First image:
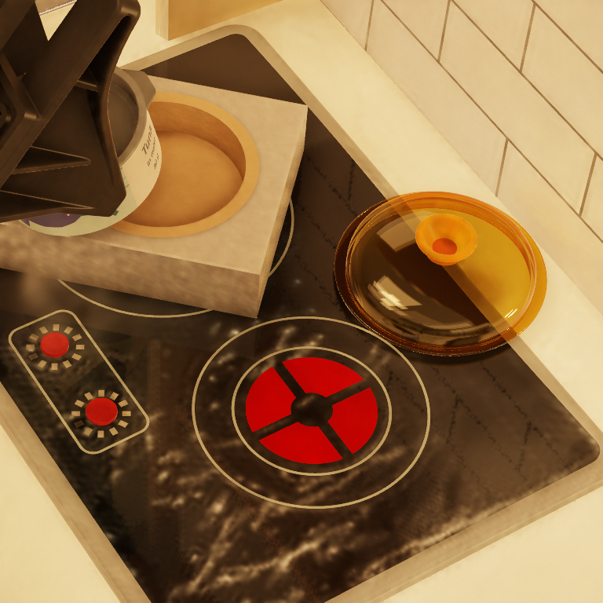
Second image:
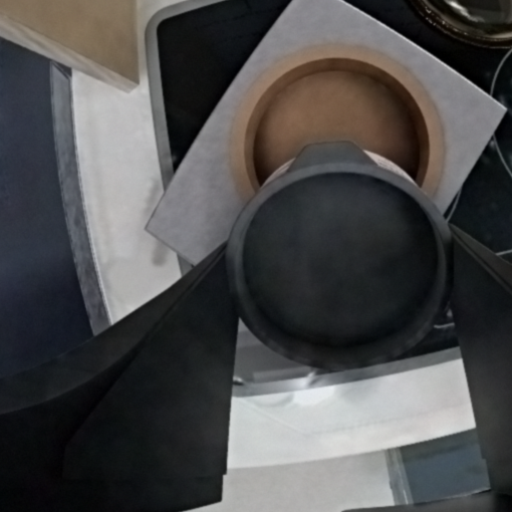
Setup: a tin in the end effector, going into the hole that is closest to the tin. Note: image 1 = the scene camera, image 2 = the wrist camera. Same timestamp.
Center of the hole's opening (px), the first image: (160, 162)
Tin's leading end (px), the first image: (80, 168)
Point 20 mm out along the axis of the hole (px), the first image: (161, 127)
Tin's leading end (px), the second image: (339, 241)
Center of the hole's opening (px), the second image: (336, 147)
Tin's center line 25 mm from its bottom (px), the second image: (340, 273)
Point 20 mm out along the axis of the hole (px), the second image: (337, 139)
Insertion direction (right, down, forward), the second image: [-0.02, -0.07, 1.00]
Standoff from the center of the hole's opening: 9 mm
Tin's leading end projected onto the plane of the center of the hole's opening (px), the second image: (339, 239)
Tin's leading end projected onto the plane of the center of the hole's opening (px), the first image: (81, 183)

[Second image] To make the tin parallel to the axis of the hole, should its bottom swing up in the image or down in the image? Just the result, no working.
Down

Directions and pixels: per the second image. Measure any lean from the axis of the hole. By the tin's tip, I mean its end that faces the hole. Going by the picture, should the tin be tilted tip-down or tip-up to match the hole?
tip-down

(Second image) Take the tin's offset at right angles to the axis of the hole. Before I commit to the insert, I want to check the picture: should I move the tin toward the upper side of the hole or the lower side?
Move it toward the upper side in the picture.

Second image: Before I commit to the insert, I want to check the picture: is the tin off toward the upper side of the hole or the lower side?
It's off toward the lower side in the picture.

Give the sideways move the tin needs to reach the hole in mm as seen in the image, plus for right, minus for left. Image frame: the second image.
-1 mm

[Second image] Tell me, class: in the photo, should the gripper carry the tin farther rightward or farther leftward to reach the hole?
It should carry it farther leftward.

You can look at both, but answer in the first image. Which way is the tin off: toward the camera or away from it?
Toward the camera, 11 mm.

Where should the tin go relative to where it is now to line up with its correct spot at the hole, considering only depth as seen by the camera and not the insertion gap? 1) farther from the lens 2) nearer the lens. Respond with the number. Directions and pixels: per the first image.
1
